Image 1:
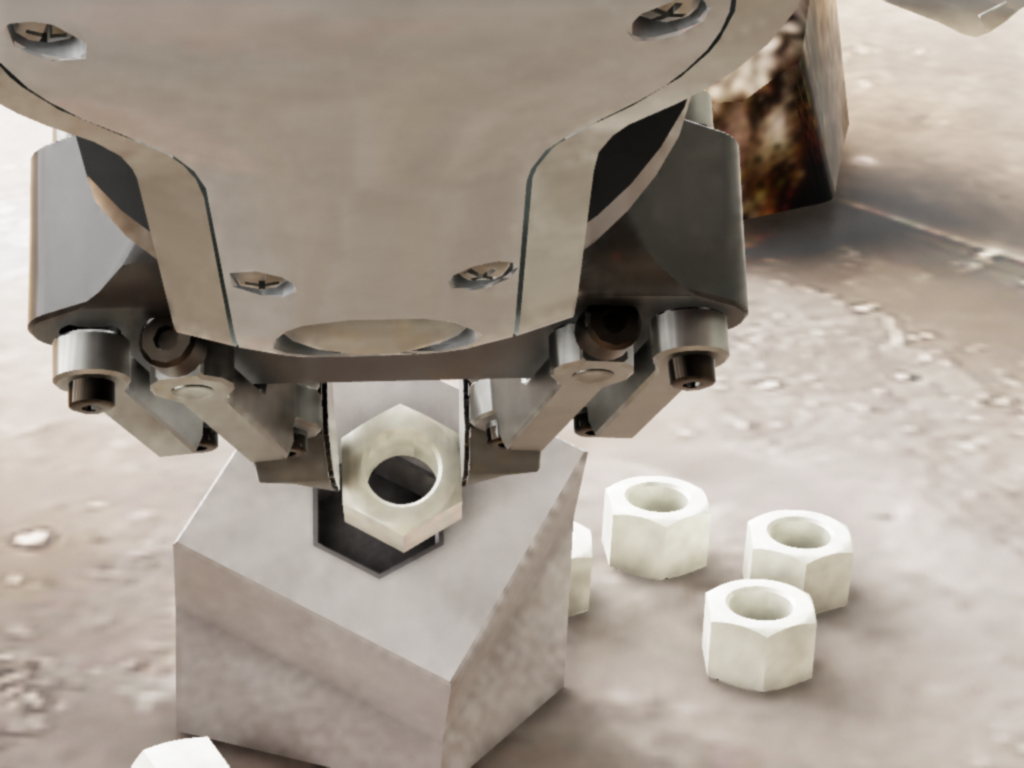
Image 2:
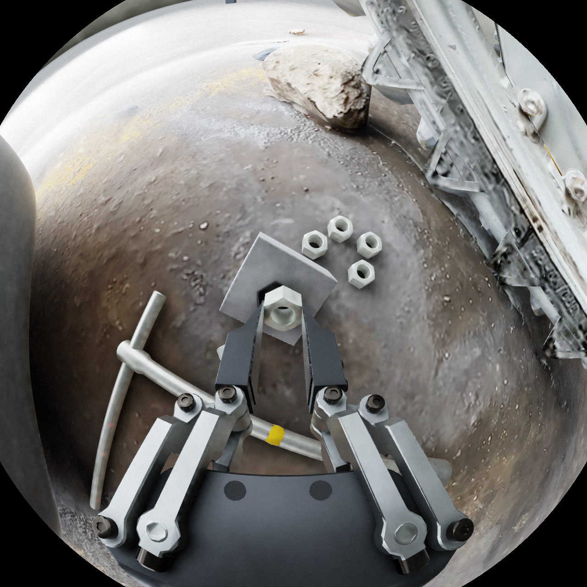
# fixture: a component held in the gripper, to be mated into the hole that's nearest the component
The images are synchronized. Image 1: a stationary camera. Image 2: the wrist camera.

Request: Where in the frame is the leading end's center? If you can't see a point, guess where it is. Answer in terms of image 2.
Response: [283, 300]

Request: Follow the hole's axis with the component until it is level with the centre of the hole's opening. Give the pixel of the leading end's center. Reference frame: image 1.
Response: [401, 500]

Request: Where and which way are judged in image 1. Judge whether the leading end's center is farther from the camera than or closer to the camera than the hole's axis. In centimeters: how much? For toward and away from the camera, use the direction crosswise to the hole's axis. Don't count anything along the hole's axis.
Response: Farther, 0.24 cm

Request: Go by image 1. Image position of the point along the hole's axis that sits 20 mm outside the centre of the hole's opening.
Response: [383, 455]

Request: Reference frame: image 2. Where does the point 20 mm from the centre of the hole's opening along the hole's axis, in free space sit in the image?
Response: [277, 316]

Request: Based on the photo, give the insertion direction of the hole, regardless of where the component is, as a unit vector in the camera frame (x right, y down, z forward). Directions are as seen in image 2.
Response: [-0.10, -0.36, 0.93]

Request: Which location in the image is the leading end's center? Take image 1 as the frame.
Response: [402, 489]

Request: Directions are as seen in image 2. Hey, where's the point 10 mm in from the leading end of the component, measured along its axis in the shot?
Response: [282, 311]

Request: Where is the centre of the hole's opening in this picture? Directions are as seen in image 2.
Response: [275, 301]

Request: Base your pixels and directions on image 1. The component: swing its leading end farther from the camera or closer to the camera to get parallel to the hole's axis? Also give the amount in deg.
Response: Closer, 13°

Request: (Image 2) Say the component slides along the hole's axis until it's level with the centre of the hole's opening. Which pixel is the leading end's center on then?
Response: [282, 298]

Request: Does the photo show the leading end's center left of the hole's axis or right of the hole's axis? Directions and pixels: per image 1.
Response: Right

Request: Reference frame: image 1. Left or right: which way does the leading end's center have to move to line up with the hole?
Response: Left

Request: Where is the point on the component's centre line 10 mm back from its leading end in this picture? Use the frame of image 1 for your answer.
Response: [401, 474]

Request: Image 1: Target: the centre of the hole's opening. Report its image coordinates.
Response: [377, 511]

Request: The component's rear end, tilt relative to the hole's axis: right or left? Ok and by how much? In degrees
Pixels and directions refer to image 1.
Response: Left, 2°

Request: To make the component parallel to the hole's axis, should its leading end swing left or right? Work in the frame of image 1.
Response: Left
